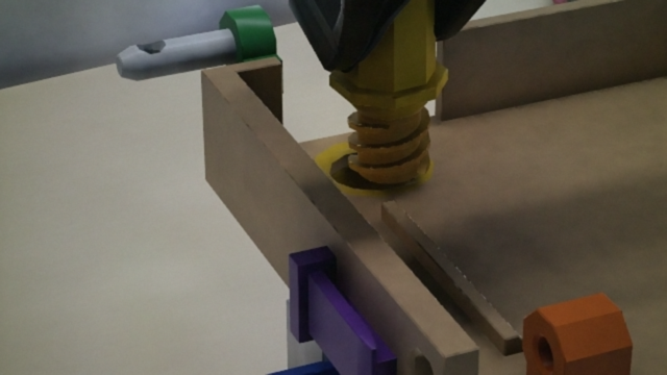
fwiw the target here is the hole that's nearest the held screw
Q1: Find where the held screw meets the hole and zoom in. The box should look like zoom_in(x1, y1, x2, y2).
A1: zoom_in(250, 0, 560, 310)
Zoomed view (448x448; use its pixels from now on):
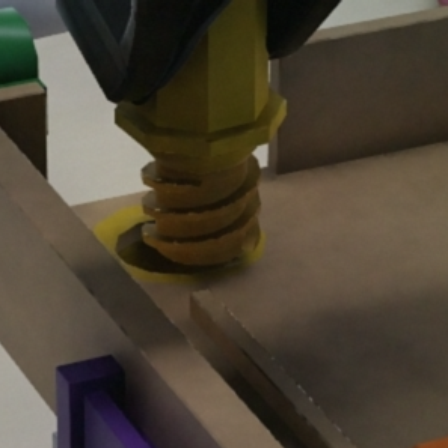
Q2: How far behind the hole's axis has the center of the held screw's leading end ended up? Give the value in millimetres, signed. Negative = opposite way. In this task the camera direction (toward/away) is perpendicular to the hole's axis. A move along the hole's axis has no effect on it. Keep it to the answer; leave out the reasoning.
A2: -5
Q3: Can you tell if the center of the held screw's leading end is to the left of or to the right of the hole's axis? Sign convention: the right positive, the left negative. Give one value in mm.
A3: +4
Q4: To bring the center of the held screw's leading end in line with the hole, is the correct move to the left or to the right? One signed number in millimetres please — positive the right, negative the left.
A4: -4
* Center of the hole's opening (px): [177, 241]
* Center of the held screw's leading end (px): [201, 244]
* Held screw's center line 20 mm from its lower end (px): [200, 128]
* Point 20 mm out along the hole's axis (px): [178, 126]
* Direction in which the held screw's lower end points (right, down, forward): [0.02, 0.88, 0.48]
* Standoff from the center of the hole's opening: 2 mm
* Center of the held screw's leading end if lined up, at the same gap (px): [177, 228]
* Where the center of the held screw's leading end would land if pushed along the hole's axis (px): [200, 257]
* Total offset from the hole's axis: 6 mm
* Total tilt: 1°
